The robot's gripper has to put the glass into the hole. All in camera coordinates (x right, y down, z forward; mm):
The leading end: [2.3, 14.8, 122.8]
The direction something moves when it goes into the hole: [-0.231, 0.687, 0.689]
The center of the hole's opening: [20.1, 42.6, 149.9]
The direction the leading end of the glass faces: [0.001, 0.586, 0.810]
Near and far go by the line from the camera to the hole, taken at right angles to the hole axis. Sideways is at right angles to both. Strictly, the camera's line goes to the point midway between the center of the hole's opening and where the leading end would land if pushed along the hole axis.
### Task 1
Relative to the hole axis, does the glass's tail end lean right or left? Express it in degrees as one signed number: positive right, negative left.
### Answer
-8
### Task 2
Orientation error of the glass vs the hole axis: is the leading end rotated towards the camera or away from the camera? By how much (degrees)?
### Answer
Away, 14°
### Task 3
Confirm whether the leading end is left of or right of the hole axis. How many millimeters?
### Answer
Left, 23.8 mm
